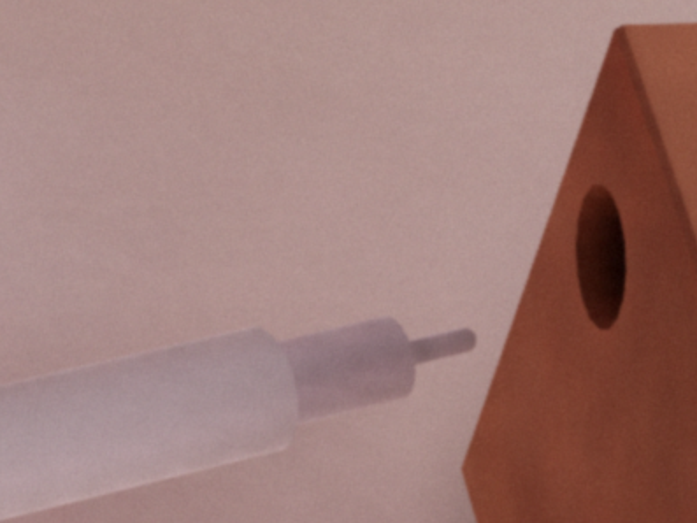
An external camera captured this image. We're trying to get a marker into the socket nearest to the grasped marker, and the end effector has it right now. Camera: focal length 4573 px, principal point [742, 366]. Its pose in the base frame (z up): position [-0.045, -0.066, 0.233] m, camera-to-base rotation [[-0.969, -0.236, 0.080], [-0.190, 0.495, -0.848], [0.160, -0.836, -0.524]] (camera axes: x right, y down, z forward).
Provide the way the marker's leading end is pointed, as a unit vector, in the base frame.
[-0.70, -0.72, 0.02]
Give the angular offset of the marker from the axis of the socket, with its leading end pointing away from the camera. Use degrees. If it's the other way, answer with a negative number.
11.7
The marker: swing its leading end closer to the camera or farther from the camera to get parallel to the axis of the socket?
Closer
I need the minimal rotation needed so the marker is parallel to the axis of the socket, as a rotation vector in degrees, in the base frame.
[1, -1, -15]
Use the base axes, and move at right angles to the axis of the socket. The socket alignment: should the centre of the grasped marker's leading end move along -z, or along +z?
+z
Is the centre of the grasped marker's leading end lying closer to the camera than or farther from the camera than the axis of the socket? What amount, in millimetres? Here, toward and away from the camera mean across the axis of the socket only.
Closer, 1.1 mm
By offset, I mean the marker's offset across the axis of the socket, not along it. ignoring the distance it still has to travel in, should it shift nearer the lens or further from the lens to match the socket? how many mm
further from the lens, 1.1 mm
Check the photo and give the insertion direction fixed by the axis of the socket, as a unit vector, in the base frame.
[-0.86, -0.51, 0.00]
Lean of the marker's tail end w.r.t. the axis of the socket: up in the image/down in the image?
Down
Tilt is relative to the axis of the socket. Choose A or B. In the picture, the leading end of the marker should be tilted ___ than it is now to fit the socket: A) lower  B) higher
A
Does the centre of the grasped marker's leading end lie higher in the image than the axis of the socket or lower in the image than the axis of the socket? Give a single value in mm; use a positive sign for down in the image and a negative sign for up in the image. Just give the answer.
4.9
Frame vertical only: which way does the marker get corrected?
Toward the top
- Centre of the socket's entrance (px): [600, 257]
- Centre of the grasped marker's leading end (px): [474, 337]
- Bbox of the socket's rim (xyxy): [575, 184, 626, 329]
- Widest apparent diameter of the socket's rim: 145 px
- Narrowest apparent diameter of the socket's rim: 49 px
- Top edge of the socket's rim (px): [596, 183]
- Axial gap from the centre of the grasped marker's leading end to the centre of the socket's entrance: 9.5 mm
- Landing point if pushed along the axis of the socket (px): [609, 330]
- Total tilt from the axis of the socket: 14.8 deg
